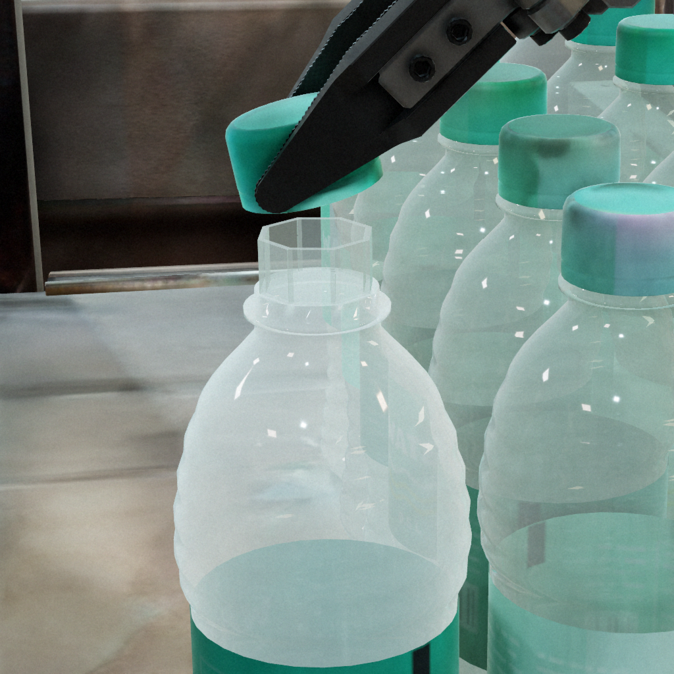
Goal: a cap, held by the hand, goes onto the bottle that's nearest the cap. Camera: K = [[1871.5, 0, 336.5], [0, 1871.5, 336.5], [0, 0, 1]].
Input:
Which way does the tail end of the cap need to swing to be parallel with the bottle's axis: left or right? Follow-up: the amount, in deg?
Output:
Right, 12 deg

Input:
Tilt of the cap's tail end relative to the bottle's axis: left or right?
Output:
Left

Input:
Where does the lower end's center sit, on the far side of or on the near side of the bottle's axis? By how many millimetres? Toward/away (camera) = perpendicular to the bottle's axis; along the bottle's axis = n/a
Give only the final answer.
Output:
Far side, 0.9 mm

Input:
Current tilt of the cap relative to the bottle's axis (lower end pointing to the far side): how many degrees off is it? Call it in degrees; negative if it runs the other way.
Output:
0

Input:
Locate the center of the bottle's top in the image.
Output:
(315, 232)

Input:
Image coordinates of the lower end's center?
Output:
(313, 189)

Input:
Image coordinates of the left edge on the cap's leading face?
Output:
(242, 206)

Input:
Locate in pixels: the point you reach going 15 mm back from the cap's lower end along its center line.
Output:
(296, 122)

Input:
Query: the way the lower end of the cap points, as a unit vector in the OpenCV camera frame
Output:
[0.23, 0.92, 0.33]

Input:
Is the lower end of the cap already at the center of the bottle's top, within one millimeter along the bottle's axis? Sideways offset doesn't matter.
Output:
No

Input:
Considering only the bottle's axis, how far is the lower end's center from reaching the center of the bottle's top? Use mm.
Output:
9.3 mm

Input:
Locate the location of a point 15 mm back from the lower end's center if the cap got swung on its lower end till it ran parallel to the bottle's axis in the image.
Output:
(311, 120)

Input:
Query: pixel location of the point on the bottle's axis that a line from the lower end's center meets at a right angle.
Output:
(314, 190)

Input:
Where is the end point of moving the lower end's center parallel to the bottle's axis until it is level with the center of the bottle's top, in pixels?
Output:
(314, 231)

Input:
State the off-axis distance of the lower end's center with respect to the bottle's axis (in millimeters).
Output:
0.9 mm
